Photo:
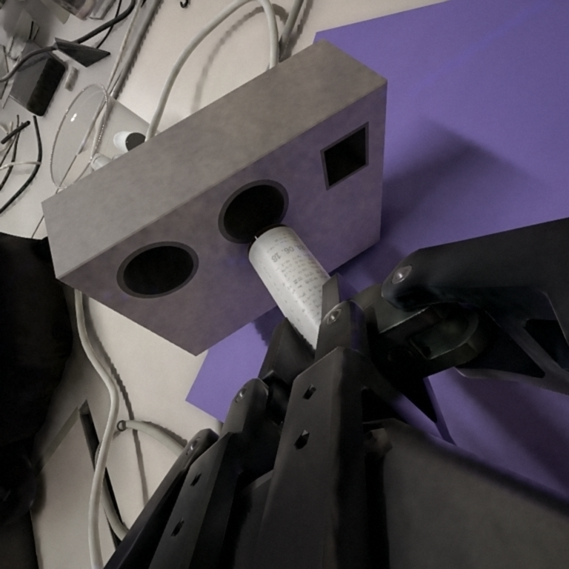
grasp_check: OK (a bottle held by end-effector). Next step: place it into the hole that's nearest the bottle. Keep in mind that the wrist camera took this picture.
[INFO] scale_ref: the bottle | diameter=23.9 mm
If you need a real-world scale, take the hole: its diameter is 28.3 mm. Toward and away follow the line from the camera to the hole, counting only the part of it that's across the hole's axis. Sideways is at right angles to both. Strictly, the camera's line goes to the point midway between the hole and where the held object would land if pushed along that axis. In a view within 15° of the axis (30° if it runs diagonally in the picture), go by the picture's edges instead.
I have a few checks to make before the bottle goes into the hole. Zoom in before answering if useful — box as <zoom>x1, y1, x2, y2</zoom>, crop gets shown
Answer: <zoom>130, 120, 370, 360</zoom>
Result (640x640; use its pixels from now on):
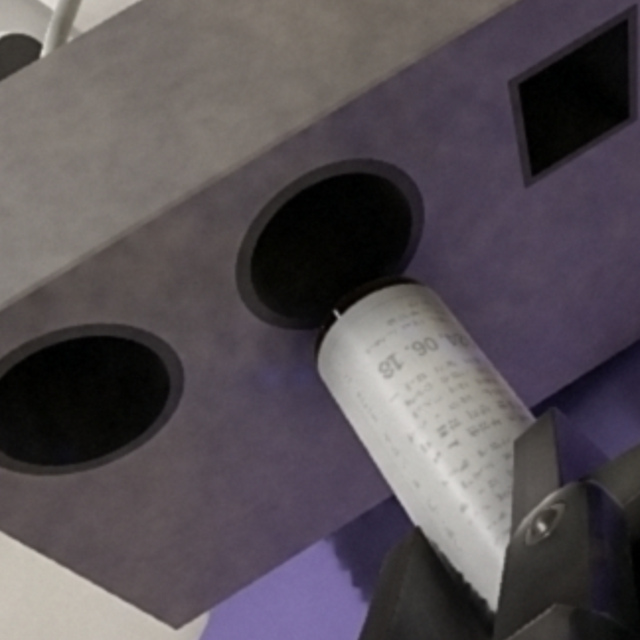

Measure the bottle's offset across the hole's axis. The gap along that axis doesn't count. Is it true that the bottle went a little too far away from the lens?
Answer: Yes

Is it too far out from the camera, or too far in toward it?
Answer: Too far out from the camera, 15.0 mm.

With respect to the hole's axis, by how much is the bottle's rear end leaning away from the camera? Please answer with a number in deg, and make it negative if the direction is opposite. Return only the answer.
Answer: -1

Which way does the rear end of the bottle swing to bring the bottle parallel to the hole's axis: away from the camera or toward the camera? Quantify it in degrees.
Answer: Away, 1 degree
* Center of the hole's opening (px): (333, 250)
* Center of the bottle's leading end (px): (372, 326)
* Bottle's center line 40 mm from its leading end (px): (496, 502)
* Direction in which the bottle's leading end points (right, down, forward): [-0.48, -0.71, 0.51]
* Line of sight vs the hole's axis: 48 degrees
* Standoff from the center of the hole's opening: 5.2 mm
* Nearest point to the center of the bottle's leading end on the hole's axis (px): (348, 271)
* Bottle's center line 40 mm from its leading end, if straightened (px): (496, 504)
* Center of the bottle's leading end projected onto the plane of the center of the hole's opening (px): (358, 306)
